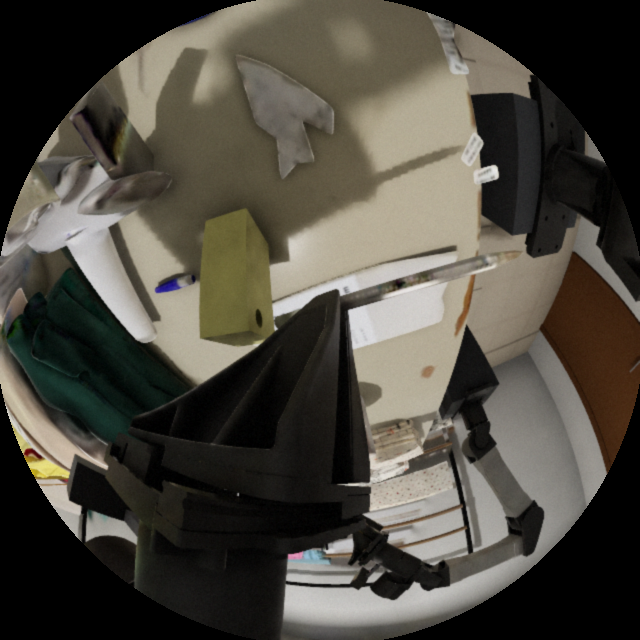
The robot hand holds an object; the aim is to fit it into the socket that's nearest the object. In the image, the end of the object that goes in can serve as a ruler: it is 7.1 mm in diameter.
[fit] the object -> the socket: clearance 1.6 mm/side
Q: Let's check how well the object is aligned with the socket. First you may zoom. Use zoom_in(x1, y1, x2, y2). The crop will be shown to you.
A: zoom_in(240, 280, 340, 380)
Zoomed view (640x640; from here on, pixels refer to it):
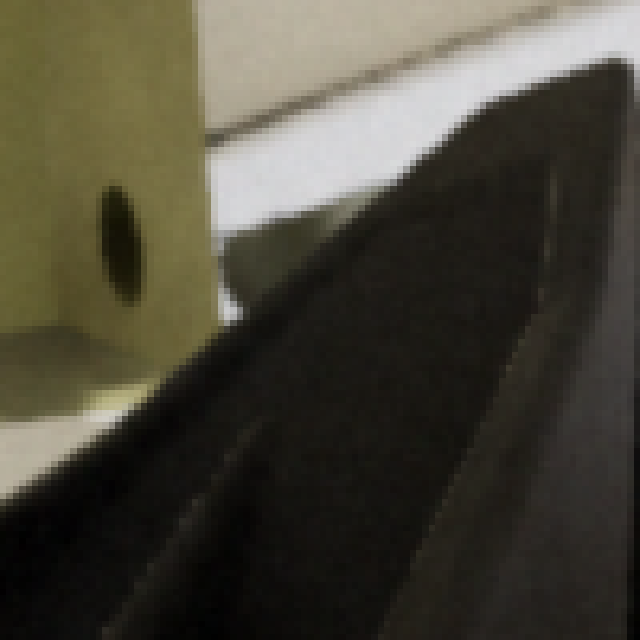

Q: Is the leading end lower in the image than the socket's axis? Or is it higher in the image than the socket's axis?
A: Lower

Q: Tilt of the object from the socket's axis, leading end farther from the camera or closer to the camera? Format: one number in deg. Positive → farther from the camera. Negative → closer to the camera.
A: +20
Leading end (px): (246, 275)
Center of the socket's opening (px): (122, 245)
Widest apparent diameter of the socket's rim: 123 px
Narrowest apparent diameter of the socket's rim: 39 px
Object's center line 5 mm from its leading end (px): (295, 259)
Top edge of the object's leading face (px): (235, 232)
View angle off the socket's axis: 71°
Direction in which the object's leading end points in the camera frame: [-0.88, 0.25, 0.40]
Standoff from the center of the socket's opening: 10 mm
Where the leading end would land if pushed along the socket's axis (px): (135, 292)
